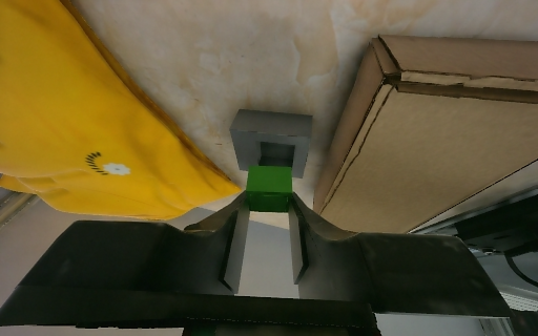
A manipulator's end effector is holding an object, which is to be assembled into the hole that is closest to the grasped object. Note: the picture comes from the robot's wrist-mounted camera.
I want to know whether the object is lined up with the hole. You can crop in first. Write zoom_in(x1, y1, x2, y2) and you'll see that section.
zoom_in(220, 120, 330, 230)
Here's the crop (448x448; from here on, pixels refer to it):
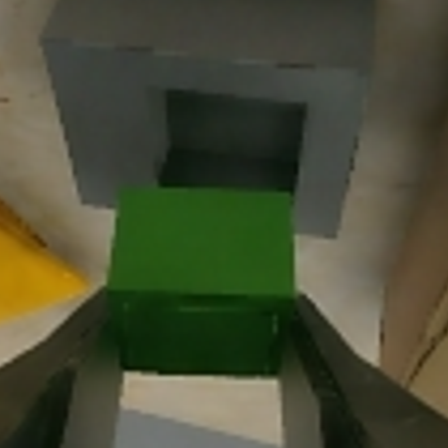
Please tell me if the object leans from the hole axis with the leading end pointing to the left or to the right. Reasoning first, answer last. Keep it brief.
Leading end at x=203, y=238
20 mm back along its center line: x=200, y=327
If it were straight, that would be at x=184, y=325
The difference has a component of 16.1 px to the right
At about 5.46 px/mm, that's 16.1 / 5.46 = 2.9 mm
Its back end leans asin(2.9 / 20) = 8° that way, so its leading end points to the left
Final answer: Left
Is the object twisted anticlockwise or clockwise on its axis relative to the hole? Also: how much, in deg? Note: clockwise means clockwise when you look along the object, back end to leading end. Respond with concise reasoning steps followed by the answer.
Across its leading end, its midline runs from x=125, y=235 to x=282, y=241
Matched to the hole, that would run from x=125, y=237 to x=283, y=239
So it's rolled about 2° clockwise
Final answer: Clockwise, 2 deg
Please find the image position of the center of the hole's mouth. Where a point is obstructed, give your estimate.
x=224, y=150
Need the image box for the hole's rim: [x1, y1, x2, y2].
[145, 85, 307, 206]
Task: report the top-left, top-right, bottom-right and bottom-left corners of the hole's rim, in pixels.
x=145, y=85, x=307, y=104, x=294, y=206, x=156, y=188
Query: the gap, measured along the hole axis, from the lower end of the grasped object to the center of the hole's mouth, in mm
26.6 mm
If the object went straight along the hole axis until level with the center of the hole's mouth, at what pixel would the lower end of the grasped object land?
x=225, y=142
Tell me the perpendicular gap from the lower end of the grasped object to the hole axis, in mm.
2.6 mm
